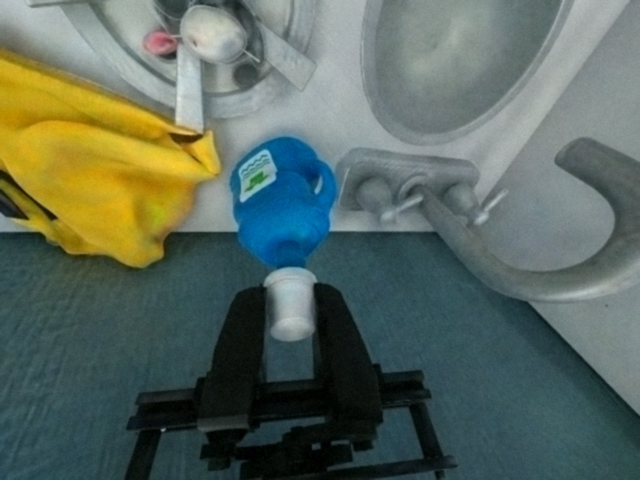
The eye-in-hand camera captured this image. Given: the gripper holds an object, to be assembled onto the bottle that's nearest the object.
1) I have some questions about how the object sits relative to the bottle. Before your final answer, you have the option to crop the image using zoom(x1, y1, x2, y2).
zoom(210, 210, 350, 350)
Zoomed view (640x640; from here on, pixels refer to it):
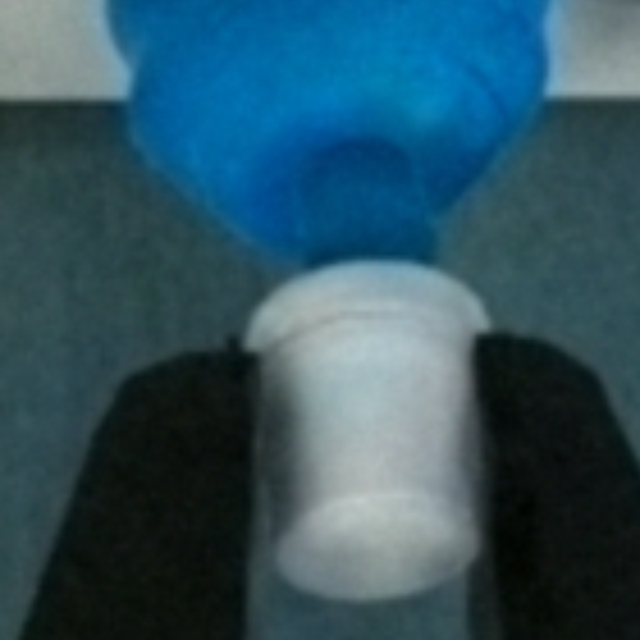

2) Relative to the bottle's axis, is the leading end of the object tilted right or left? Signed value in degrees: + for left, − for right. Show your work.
Leading end at (369, 335)
20 mm back along its center line: (377, 512)
If it were straight, that would be at (400, 508)
The difference has a component of 24.1 px left
At about 11.08 px/mm, that's 24.1 / 11.08 = 2.2 mm
Its tail end leans asin(2.2 / 20) = 6° that way, so its leading end points right
So: -6

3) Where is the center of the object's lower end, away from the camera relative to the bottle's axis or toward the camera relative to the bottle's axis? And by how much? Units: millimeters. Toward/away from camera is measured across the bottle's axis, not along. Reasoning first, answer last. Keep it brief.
Leading end at (369, 335), bottle at (372, 259)
Gap along the axis ≈ 12.5 mm
Pushed straight on, it lands at (352, 247)
Its miss has a component of 15.6 px toward the camera
Scale that way ≈ 5.86 px/mm
Offset = 15.6 / 5.86 = 2.7 mm
So: Toward, 2.7 mm
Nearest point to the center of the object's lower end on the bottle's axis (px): (389, 346)
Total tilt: 6°
